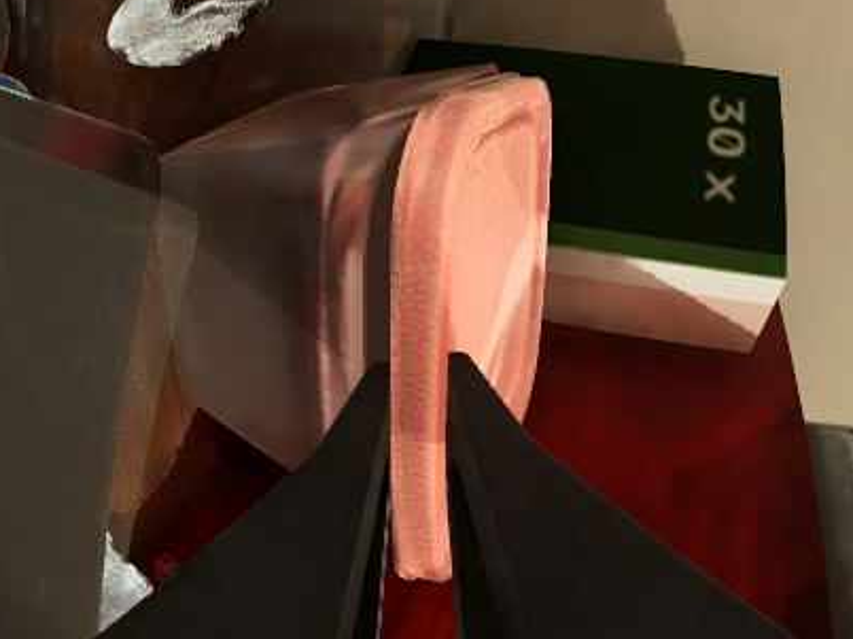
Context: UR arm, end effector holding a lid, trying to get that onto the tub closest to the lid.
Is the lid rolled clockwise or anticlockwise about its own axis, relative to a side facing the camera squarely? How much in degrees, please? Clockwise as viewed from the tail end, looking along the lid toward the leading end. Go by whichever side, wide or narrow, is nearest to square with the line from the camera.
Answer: 23° anticlockwise

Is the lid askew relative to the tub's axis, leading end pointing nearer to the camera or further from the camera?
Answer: further

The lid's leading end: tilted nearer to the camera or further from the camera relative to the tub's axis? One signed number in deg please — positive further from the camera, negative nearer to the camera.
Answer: 2

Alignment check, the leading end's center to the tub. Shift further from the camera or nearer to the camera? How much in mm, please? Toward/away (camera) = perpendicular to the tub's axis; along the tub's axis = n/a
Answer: 5.2 mm further

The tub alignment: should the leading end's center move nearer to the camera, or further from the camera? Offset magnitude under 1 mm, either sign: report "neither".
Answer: further

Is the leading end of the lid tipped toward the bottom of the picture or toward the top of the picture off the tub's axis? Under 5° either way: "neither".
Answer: neither

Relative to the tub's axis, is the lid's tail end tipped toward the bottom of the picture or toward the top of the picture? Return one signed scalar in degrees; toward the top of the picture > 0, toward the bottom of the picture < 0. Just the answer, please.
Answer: 4

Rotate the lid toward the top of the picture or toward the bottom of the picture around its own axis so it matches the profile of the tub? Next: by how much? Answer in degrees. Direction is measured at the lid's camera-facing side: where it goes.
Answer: 8° down

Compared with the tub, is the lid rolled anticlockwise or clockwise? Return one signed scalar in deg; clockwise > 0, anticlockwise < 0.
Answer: 8

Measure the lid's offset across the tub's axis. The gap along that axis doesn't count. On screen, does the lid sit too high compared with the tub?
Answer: No
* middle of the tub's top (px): x=445, y=280
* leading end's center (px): x=474, y=302
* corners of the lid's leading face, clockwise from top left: x=390, y=104, x=525, y=68, x=510, y=386, x=393, y=619
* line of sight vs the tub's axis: 76°
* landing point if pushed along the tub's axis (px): x=436, y=295
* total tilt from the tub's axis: 4°
